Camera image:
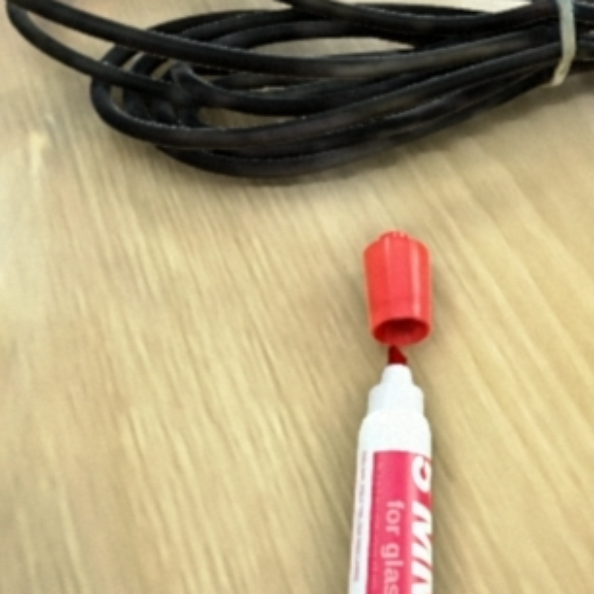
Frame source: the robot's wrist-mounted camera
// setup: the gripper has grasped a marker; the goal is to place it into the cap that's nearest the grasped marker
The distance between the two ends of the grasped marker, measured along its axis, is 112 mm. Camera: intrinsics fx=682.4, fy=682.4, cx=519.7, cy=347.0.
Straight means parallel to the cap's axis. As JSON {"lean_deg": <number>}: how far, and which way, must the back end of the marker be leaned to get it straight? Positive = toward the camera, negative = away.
{"lean_deg": -2}
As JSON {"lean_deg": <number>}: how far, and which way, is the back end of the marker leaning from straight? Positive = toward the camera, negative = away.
{"lean_deg": 2}
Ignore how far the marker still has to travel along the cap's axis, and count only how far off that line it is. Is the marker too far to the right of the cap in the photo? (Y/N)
N
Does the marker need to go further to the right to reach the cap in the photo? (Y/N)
Y
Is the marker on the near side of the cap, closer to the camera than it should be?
No
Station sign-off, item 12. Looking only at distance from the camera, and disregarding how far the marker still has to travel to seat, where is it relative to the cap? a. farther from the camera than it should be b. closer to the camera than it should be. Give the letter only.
a
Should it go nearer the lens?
Yes
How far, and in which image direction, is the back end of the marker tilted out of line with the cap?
5° to the left
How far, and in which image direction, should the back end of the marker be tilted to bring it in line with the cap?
5° to the right
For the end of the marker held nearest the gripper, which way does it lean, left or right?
left
